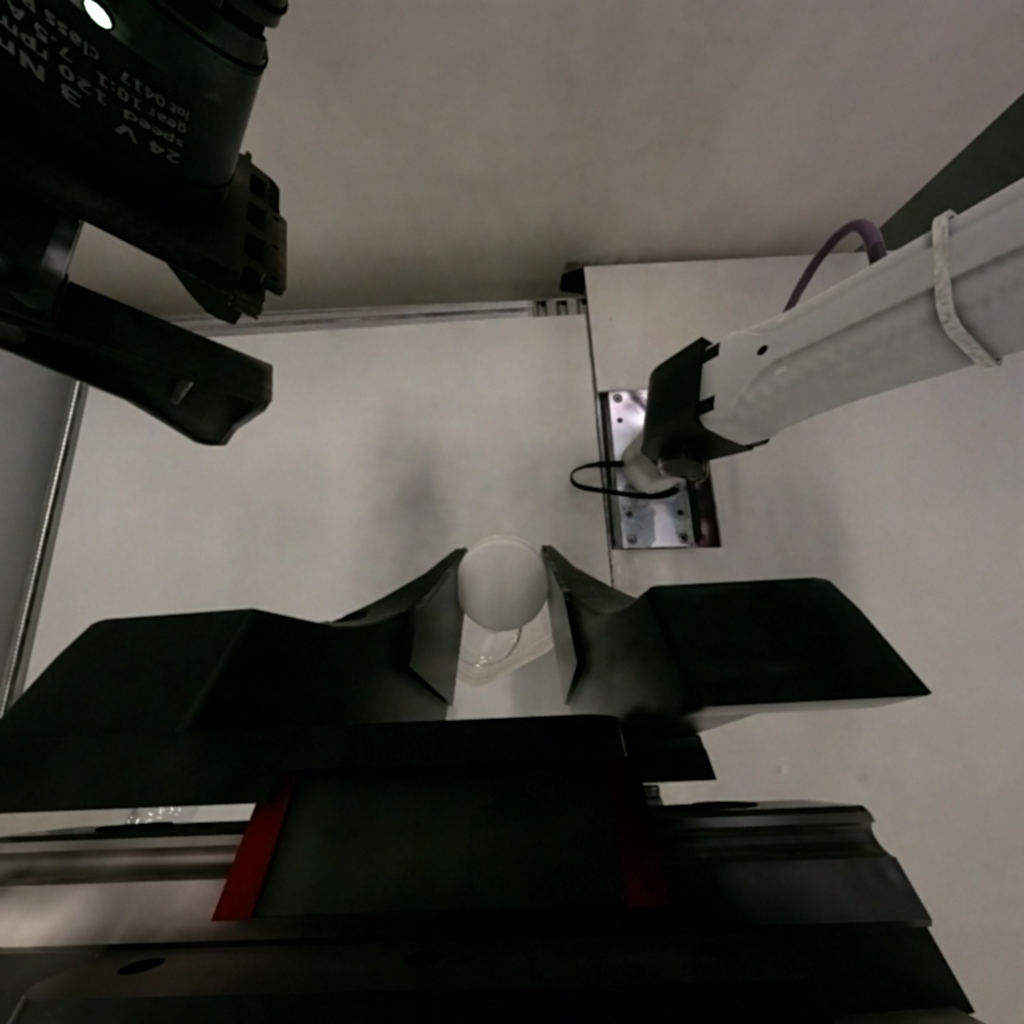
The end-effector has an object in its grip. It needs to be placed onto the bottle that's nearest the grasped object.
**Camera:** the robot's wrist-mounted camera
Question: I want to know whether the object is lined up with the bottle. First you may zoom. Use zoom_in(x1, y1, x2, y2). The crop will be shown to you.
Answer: zoom_in(330, 390, 660, 720)
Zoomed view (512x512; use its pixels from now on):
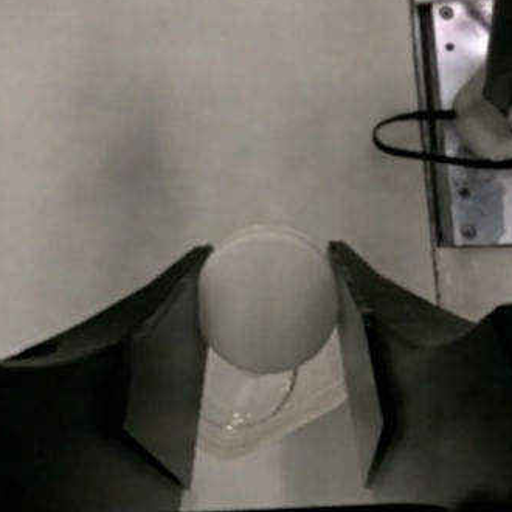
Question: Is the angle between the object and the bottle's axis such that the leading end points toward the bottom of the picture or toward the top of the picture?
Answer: up
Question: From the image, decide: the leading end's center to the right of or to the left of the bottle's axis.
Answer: right
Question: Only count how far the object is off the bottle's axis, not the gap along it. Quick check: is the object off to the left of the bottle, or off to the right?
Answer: It's off to the right.
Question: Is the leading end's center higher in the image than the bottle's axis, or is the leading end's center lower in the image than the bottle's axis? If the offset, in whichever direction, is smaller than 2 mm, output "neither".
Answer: higher
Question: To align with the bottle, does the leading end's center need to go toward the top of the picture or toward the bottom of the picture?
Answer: down
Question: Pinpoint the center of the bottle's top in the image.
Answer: (230,369)
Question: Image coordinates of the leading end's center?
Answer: (268,291)
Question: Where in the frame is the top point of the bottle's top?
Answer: (231,309)
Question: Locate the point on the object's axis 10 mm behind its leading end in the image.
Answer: (266,300)
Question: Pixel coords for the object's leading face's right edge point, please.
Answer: (336,291)
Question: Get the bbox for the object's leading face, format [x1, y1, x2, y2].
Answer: [200, 224, 336, 359]
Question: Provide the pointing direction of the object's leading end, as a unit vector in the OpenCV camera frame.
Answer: [0.01, -0.02, 1.00]
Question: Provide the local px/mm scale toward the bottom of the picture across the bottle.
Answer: 3.5
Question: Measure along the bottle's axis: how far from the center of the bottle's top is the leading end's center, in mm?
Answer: Hard to tell from nearly end-on: probably 4 to 21 mm. A side view would settle it.
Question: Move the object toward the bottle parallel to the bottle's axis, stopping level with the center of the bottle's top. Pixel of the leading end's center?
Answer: (269,290)
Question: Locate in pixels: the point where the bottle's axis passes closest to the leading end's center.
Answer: (226,375)
